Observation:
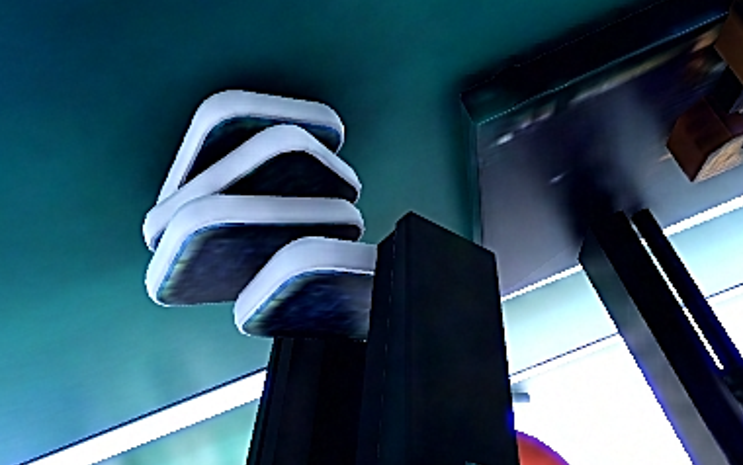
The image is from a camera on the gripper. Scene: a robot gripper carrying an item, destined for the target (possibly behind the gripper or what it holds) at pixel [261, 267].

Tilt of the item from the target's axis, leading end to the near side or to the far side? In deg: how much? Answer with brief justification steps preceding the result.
If it were straight, the item would be seen about 66° from end-on
It's seen about 65° from end-on
Its back end leans 66 - 65 = 1° to the near side, so its leading end points to the far side
Answer: far side, 1°
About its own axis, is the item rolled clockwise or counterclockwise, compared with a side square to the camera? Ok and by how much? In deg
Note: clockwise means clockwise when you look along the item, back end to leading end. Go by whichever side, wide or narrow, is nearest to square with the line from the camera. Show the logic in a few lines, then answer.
Across its leading end, its midline runs from (265, 262) to (413, 278)
Square to the camera, that would run from (260, 287) to (429, 255)
So it's rolled about 35° clockwise
Answer: clockwise, 35°
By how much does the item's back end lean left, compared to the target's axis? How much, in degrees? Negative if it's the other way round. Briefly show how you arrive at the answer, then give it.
Leading end at (345, 271)
10 mm back along its center line: (352, 309)
If it were straight, that would be at (359, 308)
The difference has a component of 7.5 px left
At about 4.31 px/mm, that's 7.5 / 4.31 = 1.7 mm
Its back end leans asin(1.7 / 10) = 10° that way, so its leading end points right
Answer: 10
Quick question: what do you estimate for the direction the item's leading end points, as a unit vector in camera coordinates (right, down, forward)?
[-0.17, -0.90, 0.39]
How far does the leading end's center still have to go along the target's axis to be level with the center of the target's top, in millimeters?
8.4 mm
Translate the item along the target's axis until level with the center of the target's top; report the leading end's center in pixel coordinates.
(333, 241)
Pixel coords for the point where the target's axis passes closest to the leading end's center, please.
(271, 297)
